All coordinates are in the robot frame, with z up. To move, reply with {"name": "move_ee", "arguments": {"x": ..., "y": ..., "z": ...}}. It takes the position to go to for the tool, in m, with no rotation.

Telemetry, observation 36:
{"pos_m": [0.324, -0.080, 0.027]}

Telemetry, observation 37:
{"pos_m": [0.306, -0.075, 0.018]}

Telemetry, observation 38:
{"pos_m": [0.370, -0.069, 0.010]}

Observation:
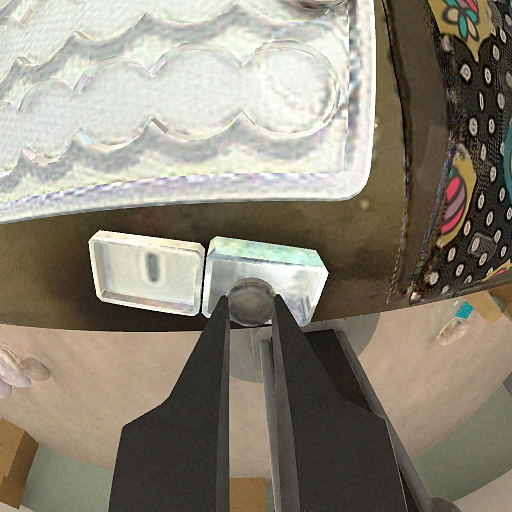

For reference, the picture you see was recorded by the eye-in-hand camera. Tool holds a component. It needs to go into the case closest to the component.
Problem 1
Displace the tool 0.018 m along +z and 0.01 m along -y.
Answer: {"name": "move_ee", "arguments": {"x": 0.370, "y": -0.079, "z": 0.028}}
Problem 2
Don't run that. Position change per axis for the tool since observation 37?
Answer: [0.064, 0.006, -0.008]
